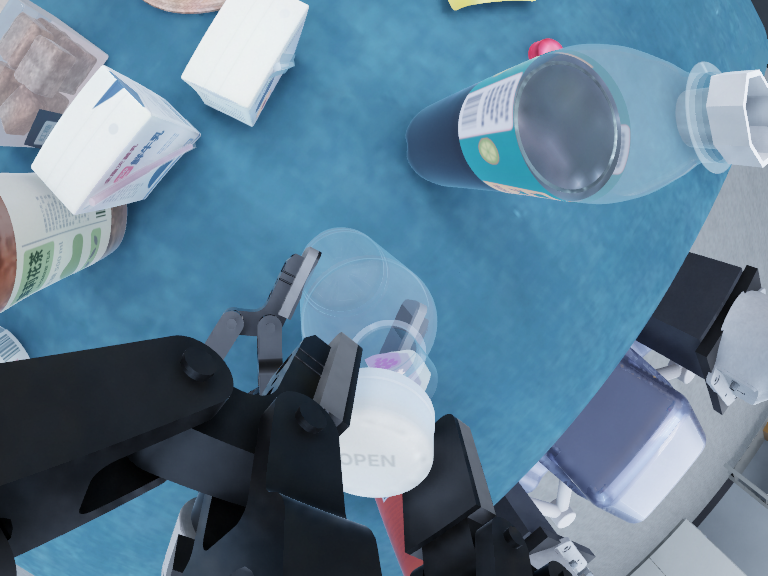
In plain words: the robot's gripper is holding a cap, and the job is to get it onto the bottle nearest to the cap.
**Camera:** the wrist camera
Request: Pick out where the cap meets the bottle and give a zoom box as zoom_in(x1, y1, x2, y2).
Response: zoom_in(230, 230, 500, 500)
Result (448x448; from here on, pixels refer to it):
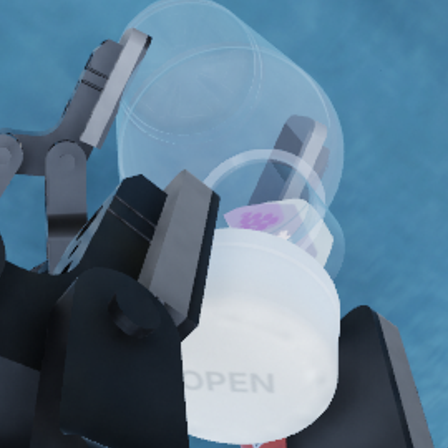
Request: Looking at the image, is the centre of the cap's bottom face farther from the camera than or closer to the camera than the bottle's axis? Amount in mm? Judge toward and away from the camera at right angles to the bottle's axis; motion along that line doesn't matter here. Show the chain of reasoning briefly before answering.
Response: Leading end at [240, 309], bottle at [261, 216]
Gap along the axis ≈ 35.4 mm
Pushed straight on, it lands at [207, 217]
Its miss has a component of 20.4 px closer to the camera
Scale that way ≈ 4.04 px/mm
Offset = 20.4 / 4.04 = 5.0 mm
So: 5.0 mm closer
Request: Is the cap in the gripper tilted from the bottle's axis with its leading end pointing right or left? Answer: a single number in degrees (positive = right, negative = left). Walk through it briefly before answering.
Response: Leading end at [240, 309]
10 mm back along its center line: [232, 350]
If it were straight, that would be at [252, 345]
The difference has a component of 20.9 px left
At about 6.43 px/mm, that's 20.9 / 6.43 = 3.3 mm
Its tail end leans asin(3.3 / 10) = 19° that way, so its leading end points right
So: 19
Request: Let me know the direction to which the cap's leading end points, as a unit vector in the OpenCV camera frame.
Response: [0.10, -0.36, 0.93]
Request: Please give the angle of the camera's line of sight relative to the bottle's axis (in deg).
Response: 30
